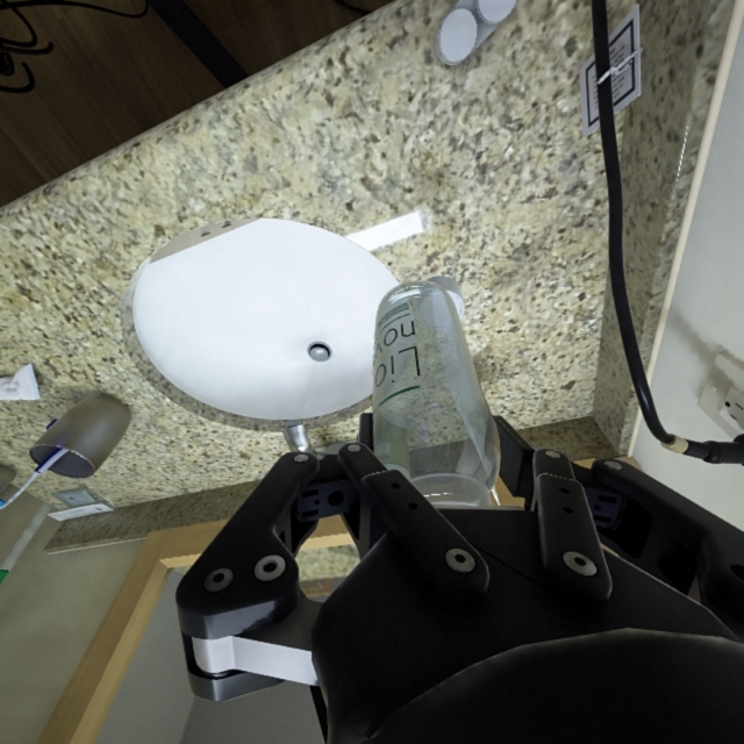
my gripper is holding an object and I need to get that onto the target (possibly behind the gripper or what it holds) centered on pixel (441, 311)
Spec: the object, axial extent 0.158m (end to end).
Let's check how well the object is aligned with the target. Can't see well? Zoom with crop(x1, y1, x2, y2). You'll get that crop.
crop(270, 230, 510, 470)
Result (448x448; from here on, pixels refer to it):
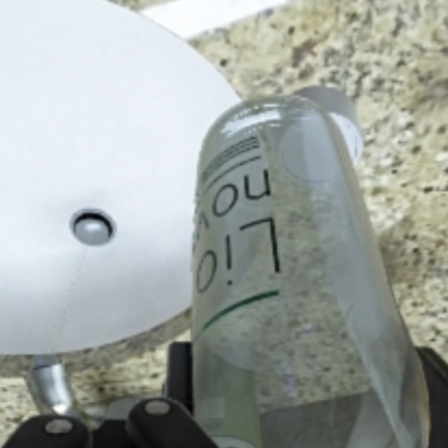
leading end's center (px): (270, 156)
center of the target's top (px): (319, 151)
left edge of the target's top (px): (277, 161)
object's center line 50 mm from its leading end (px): (282, 247)
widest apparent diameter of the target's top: 88 px
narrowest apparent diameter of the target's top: 73 px
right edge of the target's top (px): (363, 140)
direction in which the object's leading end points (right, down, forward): [0.02, -0.71, 0.71]
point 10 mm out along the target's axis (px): (323, 164)
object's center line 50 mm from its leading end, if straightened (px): (283, 235)
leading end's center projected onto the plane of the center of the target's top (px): (269, 150)
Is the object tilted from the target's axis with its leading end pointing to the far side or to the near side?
near side
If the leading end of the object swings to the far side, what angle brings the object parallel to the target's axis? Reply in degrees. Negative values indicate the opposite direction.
+5
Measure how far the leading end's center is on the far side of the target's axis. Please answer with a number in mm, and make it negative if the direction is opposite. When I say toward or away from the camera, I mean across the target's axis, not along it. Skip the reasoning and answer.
-5.9
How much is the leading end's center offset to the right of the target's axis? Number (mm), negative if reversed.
-18.4
